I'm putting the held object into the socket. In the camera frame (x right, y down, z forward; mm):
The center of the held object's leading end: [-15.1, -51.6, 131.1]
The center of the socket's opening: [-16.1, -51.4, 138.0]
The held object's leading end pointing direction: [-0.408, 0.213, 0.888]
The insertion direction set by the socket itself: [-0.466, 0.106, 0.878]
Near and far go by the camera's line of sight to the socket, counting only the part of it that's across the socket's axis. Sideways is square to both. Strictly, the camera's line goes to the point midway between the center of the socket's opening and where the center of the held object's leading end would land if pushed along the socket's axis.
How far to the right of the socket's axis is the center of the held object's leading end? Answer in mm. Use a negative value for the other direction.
-2
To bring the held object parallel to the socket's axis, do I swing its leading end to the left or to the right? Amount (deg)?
left, 6 deg
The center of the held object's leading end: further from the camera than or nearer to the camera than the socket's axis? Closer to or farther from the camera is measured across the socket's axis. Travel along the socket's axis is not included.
nearer
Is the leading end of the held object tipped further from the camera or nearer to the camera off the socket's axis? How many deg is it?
nearer, 3 deg
